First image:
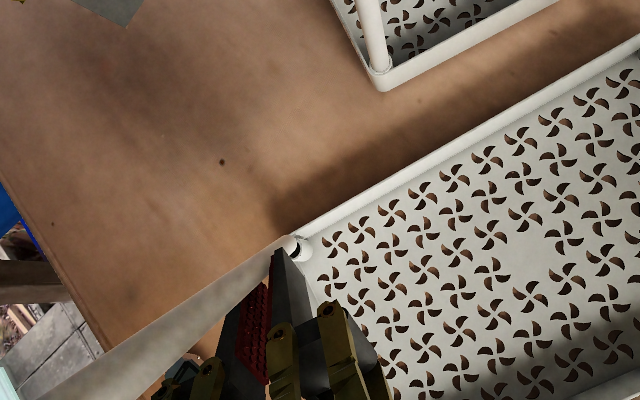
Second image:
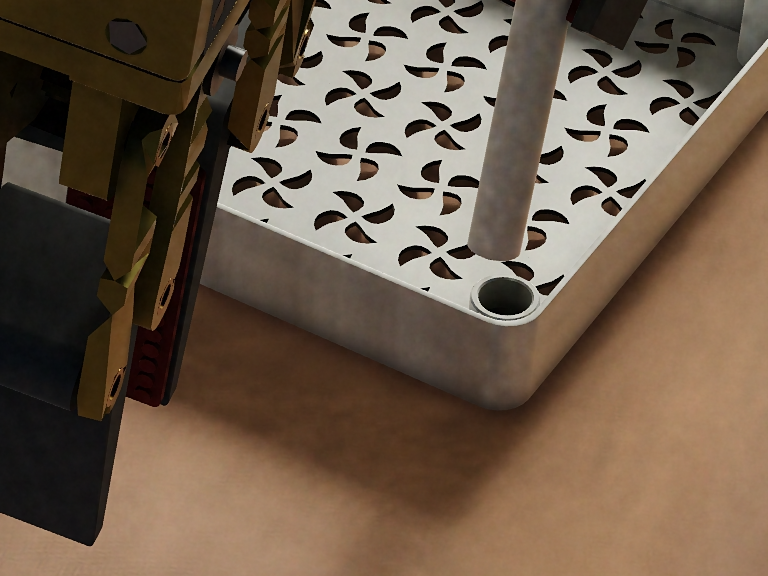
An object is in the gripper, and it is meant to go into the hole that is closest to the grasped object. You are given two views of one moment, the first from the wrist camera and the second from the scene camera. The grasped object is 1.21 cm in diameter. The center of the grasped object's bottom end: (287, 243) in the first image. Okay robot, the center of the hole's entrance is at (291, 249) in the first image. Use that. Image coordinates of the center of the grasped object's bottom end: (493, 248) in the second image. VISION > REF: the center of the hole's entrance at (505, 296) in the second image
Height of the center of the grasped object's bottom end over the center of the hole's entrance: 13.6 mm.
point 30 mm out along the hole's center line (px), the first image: (274, 246)
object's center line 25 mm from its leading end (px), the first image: (278, 251)
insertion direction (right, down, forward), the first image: [0.27, 0.16, 0.95]
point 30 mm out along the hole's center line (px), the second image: (514, 195)
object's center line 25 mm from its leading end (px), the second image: (513, 149)
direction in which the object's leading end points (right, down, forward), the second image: [-0.16, 0.87, 0.47]
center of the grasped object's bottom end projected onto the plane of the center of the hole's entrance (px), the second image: (489, 294)
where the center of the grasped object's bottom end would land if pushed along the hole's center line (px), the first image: (294, 245)
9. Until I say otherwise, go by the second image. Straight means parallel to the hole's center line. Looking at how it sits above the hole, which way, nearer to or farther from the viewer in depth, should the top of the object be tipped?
Toward the viewer
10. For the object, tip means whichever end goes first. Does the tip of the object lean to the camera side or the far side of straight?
It leans to the camera side, by 14°.
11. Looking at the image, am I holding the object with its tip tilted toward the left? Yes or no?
Yes
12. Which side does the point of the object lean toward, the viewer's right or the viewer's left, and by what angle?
The viewer's left, 6°
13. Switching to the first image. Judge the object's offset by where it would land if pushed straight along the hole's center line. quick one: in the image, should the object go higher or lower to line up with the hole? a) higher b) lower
b
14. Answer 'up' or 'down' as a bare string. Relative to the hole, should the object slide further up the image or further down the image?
down
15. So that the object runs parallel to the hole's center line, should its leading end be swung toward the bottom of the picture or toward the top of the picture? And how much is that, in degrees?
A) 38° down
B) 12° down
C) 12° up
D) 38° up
B
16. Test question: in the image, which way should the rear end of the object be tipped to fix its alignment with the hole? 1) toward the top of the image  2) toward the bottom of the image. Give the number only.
1
